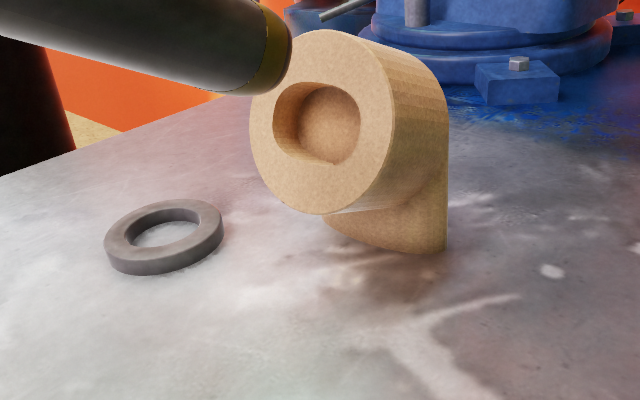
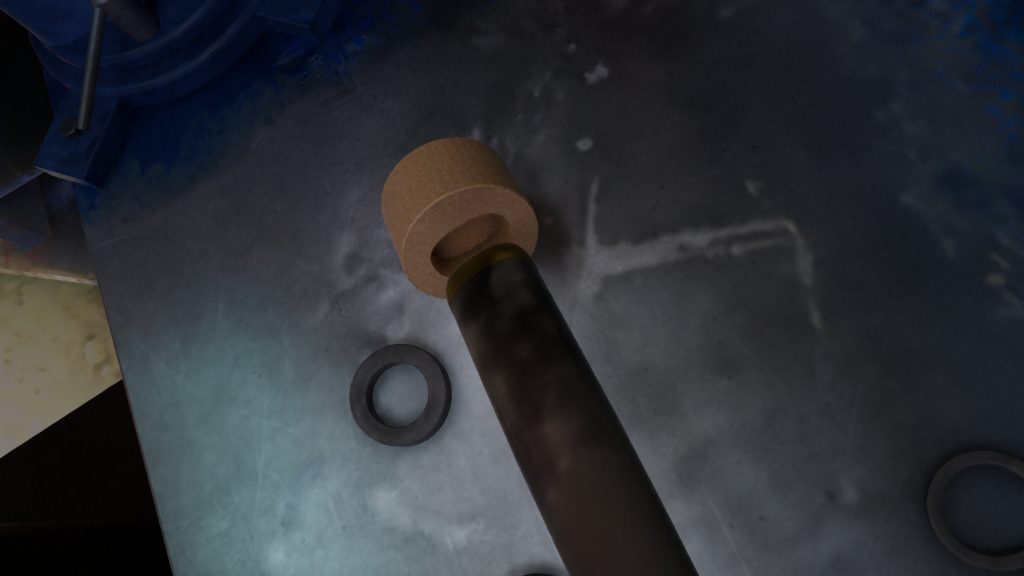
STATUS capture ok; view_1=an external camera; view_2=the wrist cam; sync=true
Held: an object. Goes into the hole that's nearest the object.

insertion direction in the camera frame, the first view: [0.61, -0.05, 0.79]
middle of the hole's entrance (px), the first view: (313, 123)
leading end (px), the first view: (250, 54)
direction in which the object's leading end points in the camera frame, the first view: [0.58, 0.04, 0.81]
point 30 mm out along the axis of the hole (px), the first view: (237, 116)
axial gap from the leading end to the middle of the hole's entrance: 31.0 mm
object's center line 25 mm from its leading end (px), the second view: (509, 319)
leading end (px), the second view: (485, 272)
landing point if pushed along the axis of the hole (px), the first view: (328, 71)
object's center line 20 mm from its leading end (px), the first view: (184, 31)
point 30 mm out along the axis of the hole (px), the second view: (498, 299)
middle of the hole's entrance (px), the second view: (471, 246)
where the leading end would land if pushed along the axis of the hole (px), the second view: (458, 217)

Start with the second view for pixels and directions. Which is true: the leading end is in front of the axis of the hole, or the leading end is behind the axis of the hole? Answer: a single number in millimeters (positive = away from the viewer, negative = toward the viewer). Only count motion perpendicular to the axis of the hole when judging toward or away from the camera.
-15.0

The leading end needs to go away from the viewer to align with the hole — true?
yes

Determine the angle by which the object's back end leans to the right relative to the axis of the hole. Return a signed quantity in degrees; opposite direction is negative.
0

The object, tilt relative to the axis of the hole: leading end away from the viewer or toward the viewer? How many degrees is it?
5 deg away

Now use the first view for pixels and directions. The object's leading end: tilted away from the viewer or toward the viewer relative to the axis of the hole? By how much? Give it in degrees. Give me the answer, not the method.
1 deg away
